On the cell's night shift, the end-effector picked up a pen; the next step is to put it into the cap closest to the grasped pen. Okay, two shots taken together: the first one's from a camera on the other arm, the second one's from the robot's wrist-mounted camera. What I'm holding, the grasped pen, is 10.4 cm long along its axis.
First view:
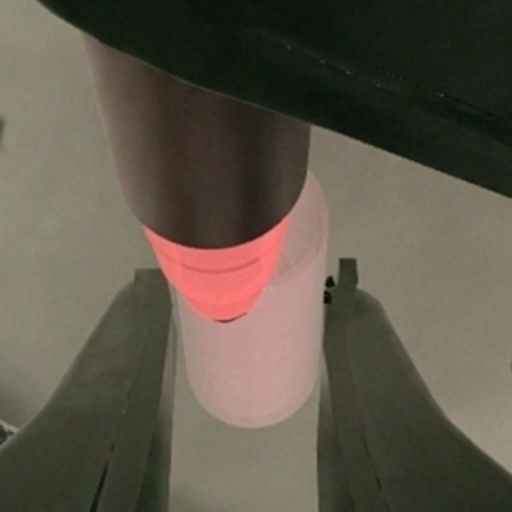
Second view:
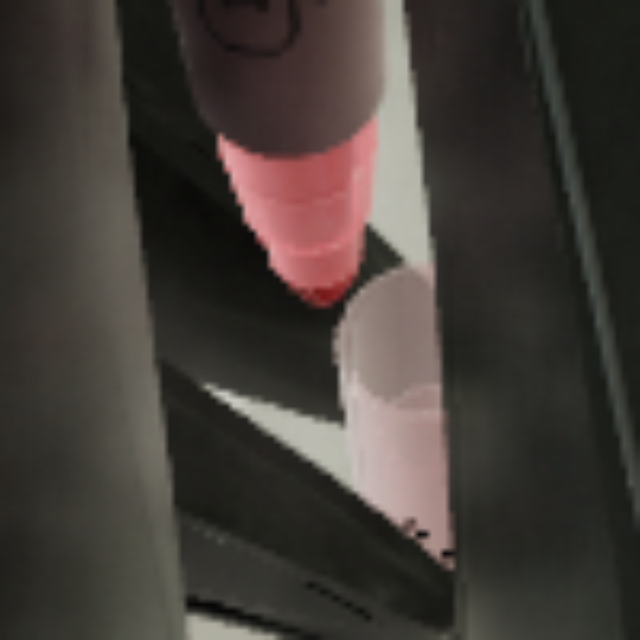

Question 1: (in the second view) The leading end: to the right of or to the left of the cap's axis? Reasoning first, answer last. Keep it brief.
Leading end at [320, 296], cap at [428, 340]
Gap along the axis ≈ 0.9 mm
Pushed straight in, it lands at [321, 302]
Its miss has a component of 101.9 px to the left
Scale that way ≈ 14.53 px/mm
Offset = 101.9 / 14.53 = 7.0 mm
Answer: left
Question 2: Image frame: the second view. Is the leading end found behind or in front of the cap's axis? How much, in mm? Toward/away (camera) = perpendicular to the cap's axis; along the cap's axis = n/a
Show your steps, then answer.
The second view: leading end at [320, 296], cap at [428, 340]
The first view: leading end at [228, 309], cap at [247, 216]
Let g be the gap along the axis, d the offset away from the second view's camera, and s the offset to the right in the second view
s ≈ -7.0 mm
In the second view it looks 3.5 mm out along the axis: 0.44 g + 0.89 d + 0.06 s = 3.5
In the first view it looks -6.9 mm out along the axis: 0.38 g - 0.27 d + 0.89 s = -6.9
Solving: g = 1.0 mm, d = 3.9 mm
Answer: behind, 3.9 mm
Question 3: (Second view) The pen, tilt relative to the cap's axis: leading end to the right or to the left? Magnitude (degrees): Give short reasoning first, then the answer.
Leading end at [320, 296]
30 mm back along its center line: [282, 44]
If it were straight, that would be at [280, 43]
The difference has a component of 2.2 px to the right
At about 18.08 px/mm, that's 2.2 / 18.08 = 0.1 mm
Its back end leans asin(0.1 / 30) = 0° that way
Answer: 0°
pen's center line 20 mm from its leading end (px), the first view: [220, 204]
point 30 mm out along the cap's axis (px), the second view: [414, 97]
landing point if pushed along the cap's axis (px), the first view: [228, 313]
